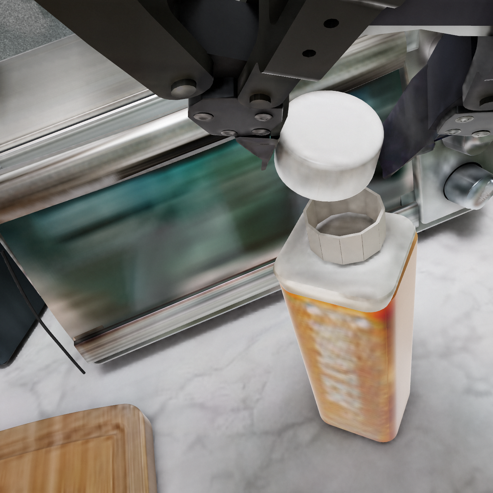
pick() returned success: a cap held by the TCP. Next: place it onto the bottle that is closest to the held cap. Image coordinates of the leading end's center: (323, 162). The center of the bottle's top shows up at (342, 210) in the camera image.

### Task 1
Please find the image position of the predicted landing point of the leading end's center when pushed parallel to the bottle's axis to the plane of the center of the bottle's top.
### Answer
(331, 210)
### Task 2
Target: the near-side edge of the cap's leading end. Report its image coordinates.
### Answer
(325, 203)
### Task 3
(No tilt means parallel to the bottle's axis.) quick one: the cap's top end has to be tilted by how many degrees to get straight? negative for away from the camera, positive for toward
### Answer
-14°
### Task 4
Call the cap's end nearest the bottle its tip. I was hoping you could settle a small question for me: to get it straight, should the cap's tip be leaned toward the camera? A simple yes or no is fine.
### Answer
Yes
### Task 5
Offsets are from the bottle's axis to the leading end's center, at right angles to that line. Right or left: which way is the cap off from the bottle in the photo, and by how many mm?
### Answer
Left, 5.4 mm
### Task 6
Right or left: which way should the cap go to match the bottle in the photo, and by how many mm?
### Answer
Right, 5.4 mm
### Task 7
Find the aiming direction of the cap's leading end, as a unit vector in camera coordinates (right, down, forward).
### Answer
[0.00, 0.51, 0.86]
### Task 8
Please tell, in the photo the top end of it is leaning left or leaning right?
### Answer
right
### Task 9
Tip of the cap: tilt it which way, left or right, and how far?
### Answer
14° to the right
